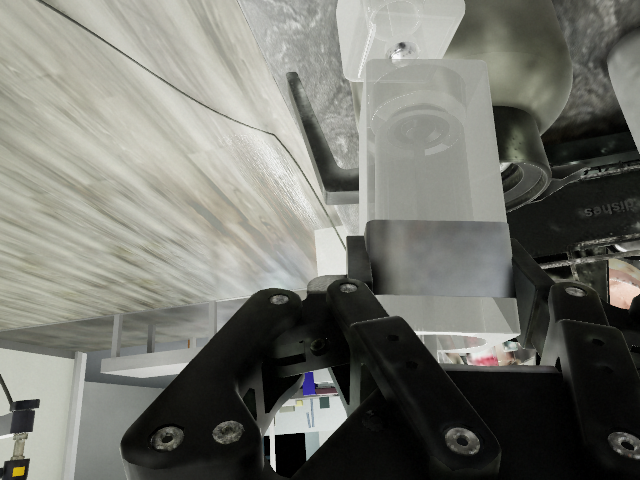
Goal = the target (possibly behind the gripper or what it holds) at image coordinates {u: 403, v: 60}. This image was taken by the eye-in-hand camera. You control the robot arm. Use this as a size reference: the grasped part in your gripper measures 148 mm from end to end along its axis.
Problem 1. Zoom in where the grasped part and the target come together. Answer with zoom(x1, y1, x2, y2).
zoom(340, 40, 520, 220)
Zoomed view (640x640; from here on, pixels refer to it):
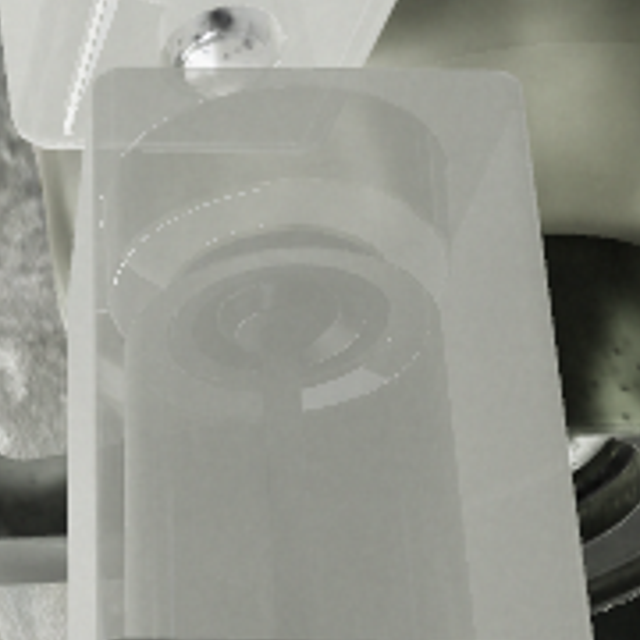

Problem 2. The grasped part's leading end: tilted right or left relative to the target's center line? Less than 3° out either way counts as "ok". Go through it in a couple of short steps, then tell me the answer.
Leading end at (271, 203)
50 mm back along its center line: (292, 576)
If it were straight, that would be at (342, 572)
The difference has a component of 49.3 px left
At about 9.34 px/mm, that's 49.3 / 9.34 = 5.3 mm
Its rear end leans asin(5.3 / 50) = 6° that way, so its leading end points right
Answer: right

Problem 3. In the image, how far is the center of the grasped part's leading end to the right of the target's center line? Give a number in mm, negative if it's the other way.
+2.6

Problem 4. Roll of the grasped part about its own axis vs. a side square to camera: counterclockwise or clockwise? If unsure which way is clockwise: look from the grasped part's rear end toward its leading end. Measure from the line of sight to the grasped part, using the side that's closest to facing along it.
clockwise

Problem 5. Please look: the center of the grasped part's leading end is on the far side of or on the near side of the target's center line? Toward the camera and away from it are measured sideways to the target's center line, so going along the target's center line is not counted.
near side

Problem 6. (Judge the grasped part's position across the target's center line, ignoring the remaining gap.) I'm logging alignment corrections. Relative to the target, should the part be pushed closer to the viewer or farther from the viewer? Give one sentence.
It should be pushed farther from the viewer.

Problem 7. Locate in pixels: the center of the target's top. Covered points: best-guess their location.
(224, 71)

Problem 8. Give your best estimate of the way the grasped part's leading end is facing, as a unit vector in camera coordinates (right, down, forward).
[0.03, -0.93, 0.36]

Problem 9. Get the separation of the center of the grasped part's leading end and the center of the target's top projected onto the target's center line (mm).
25.1

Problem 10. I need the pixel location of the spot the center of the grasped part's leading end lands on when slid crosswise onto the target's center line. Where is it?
(253, 229)
